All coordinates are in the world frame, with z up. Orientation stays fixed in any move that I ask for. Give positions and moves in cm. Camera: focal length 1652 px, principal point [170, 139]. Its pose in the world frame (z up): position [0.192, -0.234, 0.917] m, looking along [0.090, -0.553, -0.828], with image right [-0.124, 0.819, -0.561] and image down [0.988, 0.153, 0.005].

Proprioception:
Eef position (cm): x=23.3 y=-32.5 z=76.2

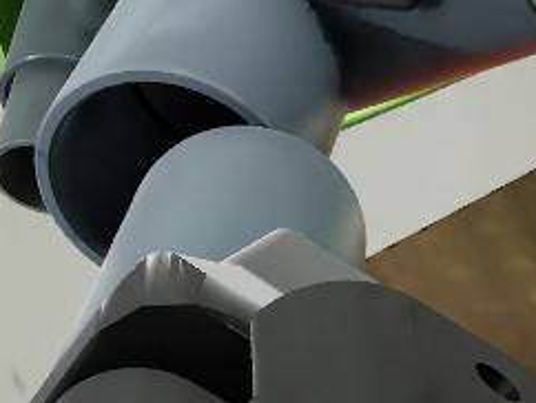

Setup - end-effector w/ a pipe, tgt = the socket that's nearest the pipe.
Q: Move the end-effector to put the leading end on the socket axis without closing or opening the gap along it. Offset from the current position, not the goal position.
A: x=0.0 y=-1.2 z=0.4
